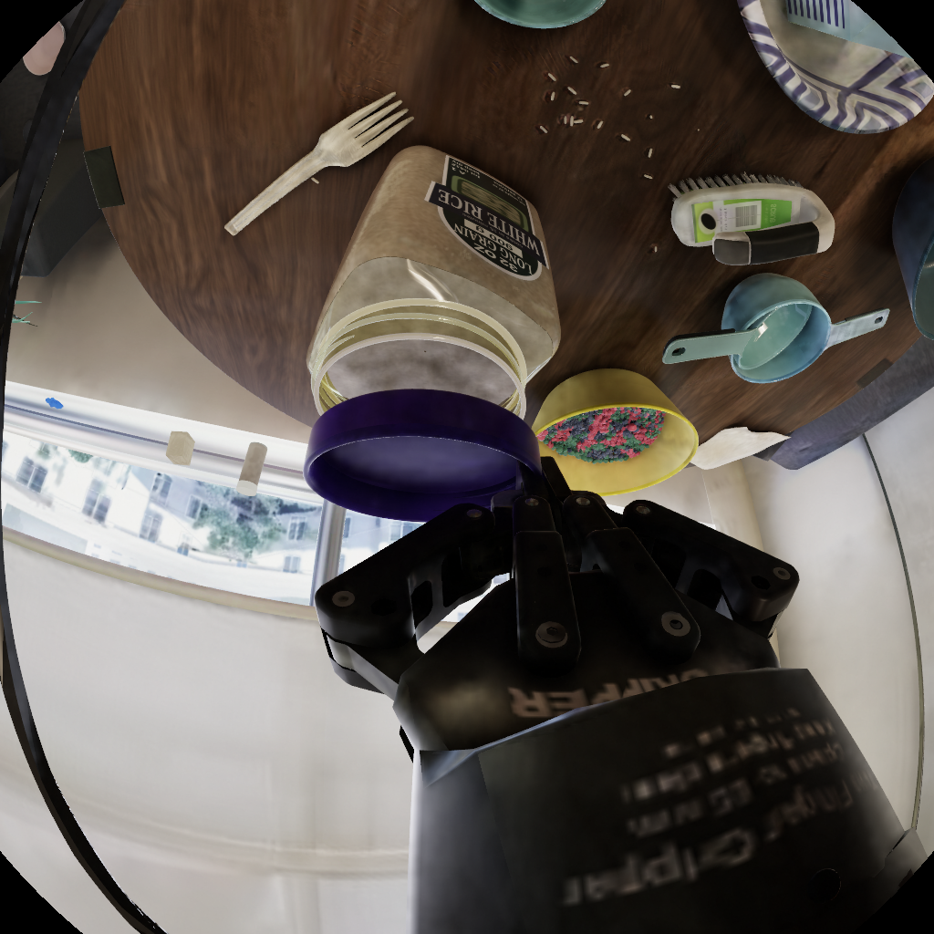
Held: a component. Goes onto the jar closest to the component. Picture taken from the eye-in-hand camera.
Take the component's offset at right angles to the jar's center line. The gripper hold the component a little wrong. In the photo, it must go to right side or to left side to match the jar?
Left side
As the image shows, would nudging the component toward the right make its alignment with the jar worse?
Yes
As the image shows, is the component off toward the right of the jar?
Yes
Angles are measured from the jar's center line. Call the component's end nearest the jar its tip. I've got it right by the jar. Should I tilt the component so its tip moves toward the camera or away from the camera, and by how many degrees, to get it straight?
Tip away from the camera, 4°
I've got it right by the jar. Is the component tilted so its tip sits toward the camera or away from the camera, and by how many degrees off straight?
Tip toward the camera, 4°
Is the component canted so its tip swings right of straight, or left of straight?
Left
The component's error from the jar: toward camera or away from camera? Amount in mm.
Away from camera, 7.6 mm.
